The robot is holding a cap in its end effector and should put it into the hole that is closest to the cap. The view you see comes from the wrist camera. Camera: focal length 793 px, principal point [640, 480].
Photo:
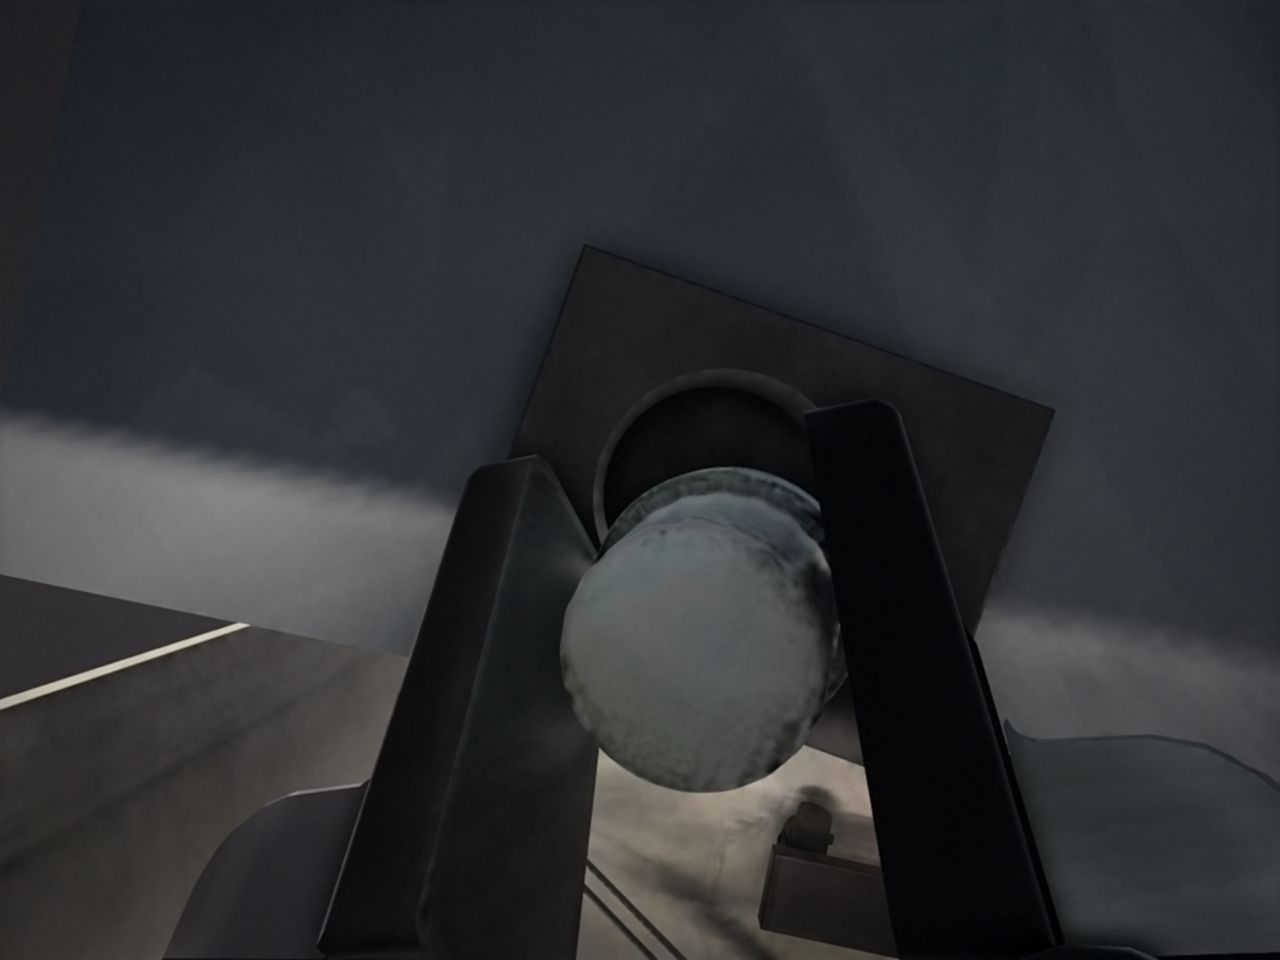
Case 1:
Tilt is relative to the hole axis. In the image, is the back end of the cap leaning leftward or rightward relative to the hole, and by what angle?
Leftward, 12°
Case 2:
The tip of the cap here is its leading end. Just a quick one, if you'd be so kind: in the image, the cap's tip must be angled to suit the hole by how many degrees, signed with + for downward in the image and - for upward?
+4°
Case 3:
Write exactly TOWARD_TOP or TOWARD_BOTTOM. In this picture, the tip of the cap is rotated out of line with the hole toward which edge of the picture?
TOWARD_TOP
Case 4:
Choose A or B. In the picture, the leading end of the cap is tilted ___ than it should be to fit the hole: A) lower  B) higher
B
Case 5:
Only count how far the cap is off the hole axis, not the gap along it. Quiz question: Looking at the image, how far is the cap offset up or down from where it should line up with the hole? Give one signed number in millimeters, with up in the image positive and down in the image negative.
-9.3 mm
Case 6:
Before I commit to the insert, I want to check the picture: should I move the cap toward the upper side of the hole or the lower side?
Move it toward the upper side in the picture.
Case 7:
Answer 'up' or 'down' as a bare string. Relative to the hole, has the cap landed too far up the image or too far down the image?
down
